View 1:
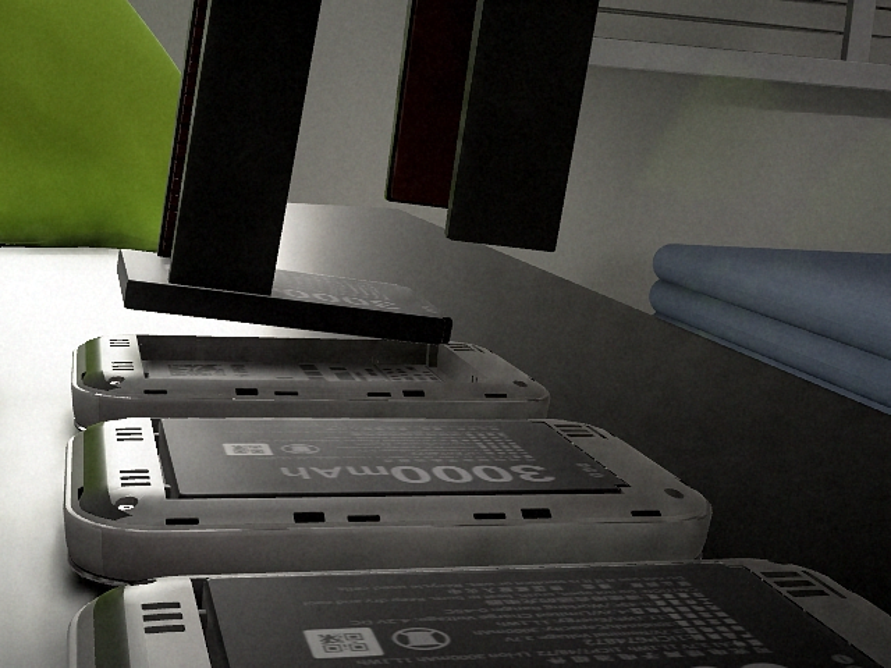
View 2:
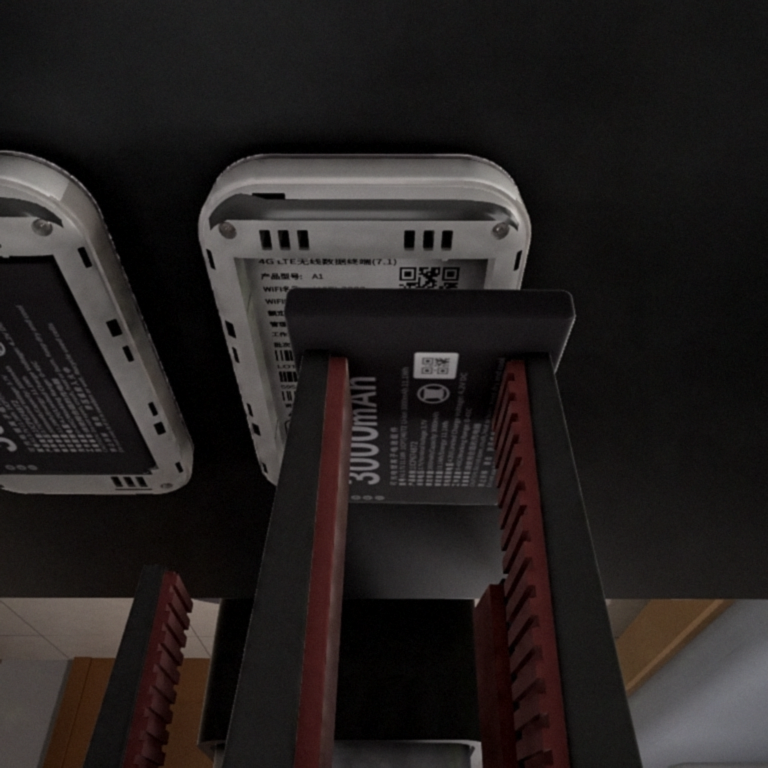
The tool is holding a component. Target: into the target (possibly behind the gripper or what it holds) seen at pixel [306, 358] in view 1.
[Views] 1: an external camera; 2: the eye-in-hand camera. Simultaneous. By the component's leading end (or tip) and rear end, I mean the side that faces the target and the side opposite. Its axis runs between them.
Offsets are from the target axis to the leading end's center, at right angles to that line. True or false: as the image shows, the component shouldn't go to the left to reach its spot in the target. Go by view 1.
True
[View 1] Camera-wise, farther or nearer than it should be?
Farther
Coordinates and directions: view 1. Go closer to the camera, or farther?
Closer.
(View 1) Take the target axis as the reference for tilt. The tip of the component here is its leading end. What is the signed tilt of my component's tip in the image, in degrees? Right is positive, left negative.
-6°
